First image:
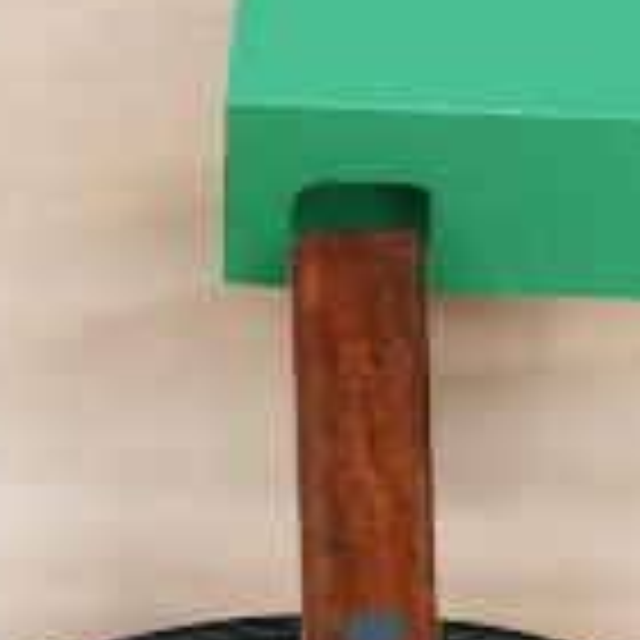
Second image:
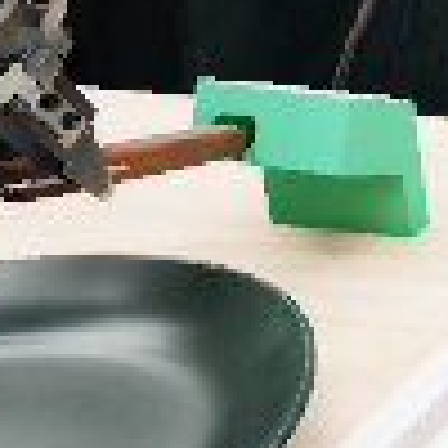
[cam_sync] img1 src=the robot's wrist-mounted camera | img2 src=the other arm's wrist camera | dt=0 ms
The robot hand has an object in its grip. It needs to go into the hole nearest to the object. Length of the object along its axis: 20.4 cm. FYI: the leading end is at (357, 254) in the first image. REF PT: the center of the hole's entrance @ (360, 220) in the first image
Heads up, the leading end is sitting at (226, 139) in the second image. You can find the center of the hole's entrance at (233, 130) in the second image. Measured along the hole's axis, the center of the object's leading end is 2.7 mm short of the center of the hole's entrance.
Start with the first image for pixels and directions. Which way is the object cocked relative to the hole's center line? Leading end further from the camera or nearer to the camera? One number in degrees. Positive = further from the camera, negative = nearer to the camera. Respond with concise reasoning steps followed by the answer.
If it were straight, the object would be seen about 38° from end-on
It's seen about 46° from end-on
Its tail end leans 46 - 38 = 8° further from the camera, so its leading end points nearer to the camera
=> -8
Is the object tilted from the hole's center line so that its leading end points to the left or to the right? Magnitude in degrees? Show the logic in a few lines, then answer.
Leading end at (357, 254)
50 mm back along its center line: (367, 576)
If it were straight, that would be at (354, 535)
The difference has a component of 13.4 px to the right
At about 9.12 px/mm, that's 13.4 / 9.12 = 1.5 mm
Its tail end leans asin(1.5 / 50) = 2° that way, so its leading end points to the left
=> 2° left
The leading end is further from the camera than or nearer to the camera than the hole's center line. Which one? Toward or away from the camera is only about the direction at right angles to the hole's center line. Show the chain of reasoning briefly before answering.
The first image: leading end at (357, 254), hole at (360, 220)
The second image: leading end at (226, 139), hole at (233, 130)
Let g be the gap along the axis, d the offset away from the first image's camera, and s the offset to the right in the first image
s ≈ -0.4 mm
In the first image it looks 4.4 mm out along the axis: 0.6 g + 0.8 d = 4.4
In the second image it looks 3.4 mm across the axis (down is positive): 1.0 d + 0.05 s = 3.4
Solving: g = 2.8 mm, d = 3.4 mm
=> Further
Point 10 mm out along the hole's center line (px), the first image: (360, 268)
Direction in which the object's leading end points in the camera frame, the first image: [-0.03, -0.70, 0.72]
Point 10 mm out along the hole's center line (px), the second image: (214, 130)
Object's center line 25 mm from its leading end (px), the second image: (178, 149)
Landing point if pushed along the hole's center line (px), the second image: (231, 140)
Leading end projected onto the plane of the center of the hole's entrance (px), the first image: (357, 241)
